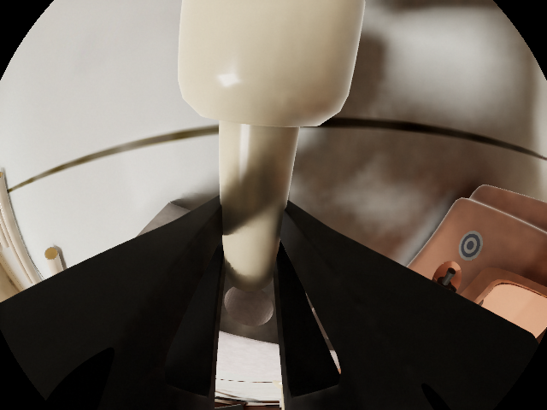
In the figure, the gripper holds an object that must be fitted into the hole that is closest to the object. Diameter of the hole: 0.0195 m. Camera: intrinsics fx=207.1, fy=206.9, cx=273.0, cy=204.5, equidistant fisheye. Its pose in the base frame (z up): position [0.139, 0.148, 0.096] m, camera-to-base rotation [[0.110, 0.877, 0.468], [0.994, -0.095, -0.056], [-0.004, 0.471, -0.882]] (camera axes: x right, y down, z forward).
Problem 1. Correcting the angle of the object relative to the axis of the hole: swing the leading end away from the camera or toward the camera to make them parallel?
toward

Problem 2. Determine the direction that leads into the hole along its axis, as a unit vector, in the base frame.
[0.89, -0.45, 0.00]

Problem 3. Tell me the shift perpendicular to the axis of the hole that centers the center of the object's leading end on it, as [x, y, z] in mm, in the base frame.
[1.6, 3.3, 5.0]

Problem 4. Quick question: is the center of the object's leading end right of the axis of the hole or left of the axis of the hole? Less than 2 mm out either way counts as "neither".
left

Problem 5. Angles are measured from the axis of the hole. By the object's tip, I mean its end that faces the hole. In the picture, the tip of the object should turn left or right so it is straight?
left

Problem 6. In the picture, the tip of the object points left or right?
right

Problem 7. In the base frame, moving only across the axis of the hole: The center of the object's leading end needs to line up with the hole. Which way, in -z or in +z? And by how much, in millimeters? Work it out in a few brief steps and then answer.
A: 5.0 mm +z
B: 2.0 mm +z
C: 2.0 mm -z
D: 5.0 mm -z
Move right ≈ 4.8 mm, along [0.43, 0.87, 0.25]
Move away from the camera ≈ -3.9 mm, along [0.11, 0.23, -0.97]
z: 4.8 × 0.25 + -3.9 × -0.97 = 5.0 mm
Final answer: A

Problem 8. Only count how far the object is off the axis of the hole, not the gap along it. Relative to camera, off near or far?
Far

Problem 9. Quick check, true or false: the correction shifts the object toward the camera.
True

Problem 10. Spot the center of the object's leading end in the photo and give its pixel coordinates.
(249, 274)

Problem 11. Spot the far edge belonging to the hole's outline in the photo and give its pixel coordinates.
(256, 287)

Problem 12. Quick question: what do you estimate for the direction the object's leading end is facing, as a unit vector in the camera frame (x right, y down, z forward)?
[-0.11, 0.87, 0.49]

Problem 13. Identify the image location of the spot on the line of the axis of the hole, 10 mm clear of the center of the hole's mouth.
(256, 289)

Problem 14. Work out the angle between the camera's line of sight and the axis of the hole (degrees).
36°

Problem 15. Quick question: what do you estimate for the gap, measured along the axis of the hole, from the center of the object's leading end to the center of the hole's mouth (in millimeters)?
11.6 mm

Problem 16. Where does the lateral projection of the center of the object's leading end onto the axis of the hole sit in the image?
(258, 287)

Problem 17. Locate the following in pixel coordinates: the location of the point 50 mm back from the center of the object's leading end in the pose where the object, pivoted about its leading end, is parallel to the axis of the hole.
(307, 139)

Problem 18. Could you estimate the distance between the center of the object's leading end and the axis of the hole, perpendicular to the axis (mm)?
6.2 mm
